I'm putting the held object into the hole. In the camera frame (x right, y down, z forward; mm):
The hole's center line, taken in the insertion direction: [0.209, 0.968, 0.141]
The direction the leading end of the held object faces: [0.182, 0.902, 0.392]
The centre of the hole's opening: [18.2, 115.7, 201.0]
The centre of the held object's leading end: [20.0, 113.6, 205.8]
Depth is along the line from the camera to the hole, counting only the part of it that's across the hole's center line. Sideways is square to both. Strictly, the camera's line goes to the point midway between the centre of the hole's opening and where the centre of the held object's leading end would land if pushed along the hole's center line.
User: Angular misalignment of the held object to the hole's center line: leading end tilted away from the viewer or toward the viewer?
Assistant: away
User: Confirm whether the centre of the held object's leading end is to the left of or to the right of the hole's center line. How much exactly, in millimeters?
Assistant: right, 2.3 mm
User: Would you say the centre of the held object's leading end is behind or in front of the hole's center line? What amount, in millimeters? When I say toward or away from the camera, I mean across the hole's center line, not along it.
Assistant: behind, 4.9 mm
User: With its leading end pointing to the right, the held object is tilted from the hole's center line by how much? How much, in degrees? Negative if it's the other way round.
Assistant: 0
